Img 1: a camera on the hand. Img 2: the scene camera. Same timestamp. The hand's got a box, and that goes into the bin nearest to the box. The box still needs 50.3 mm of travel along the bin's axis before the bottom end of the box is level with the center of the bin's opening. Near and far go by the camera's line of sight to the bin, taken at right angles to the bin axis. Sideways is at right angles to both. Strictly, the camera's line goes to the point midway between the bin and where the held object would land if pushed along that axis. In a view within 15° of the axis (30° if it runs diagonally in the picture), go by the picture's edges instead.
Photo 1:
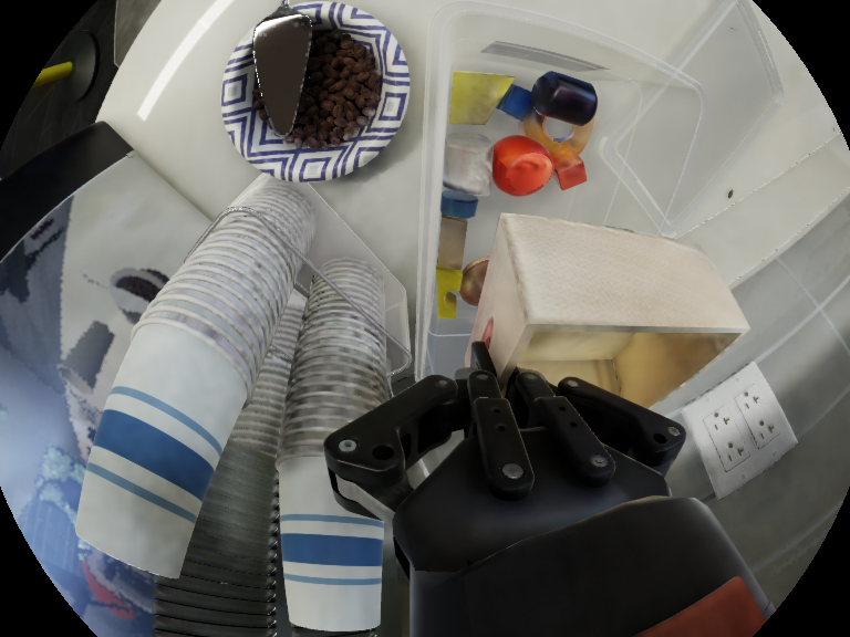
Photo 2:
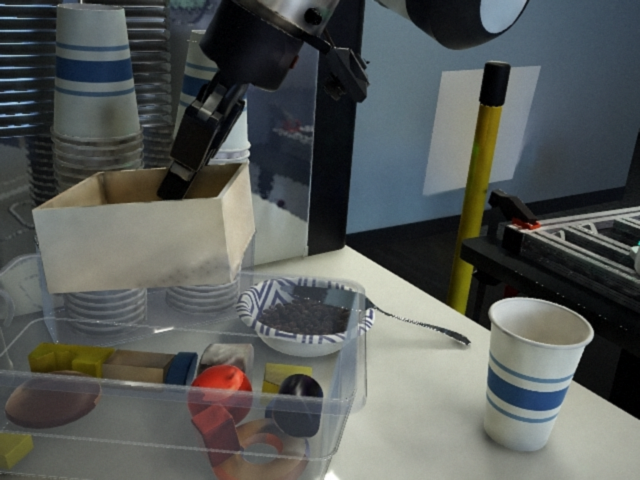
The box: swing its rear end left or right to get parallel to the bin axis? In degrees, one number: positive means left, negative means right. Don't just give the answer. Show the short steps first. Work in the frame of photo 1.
Leading end at (577, 308)
50 mm back along its center line: (598, 378)
If it were straight, that would be at (610, 370)
The difference has a component of 14.0 px left
At about 1.74 px/mm, that's 14.0 / 1.74 = 8.0 mm
Its rear end leans asin(8.0 / 50) = 9° that way, so its leading end points right
=> -9
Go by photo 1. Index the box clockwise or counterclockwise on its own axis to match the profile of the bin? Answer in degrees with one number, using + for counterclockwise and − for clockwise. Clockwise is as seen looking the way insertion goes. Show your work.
Across its leading end, its midline runs from (478, 304) to (652, 311)
Matched to the bin, that would run from (478, 302) to (651, 312)
So it's rolled about 1° counterclockwise
=> -1
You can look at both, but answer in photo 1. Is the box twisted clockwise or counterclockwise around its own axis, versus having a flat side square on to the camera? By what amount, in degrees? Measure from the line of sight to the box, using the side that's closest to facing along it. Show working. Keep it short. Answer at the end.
Across its leading end, its midline runs from (478, 304) to (652, 311)
Square to the camera, that would run from (486, 339) to (668, 274)
So it's rolled about 35° clockwise
=> 35° clockwise
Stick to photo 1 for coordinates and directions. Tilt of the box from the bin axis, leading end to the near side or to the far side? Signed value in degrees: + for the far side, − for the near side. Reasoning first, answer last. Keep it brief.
If it were straight, the box would be seen about 53° from end-on
It's seen about 56° from end-on
Its rear end leans 56 - 53 = 3° to the far side, so its leading end points to the near side
=> -3
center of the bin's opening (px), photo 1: (553, 262)
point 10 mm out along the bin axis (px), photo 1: (558, 270)
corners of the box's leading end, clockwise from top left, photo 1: (499, 212), (701, 245), (612, 357), (464, 358)
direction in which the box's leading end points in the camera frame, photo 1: [0.01, -0.81, 0.59]
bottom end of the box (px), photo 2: (163, 258)
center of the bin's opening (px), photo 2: (163, 315)
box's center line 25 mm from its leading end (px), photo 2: (158, 228)
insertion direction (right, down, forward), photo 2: [-0.07, 0.92, 0.38]
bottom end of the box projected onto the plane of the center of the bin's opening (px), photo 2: (164, 314)
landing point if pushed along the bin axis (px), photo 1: (550, 261)
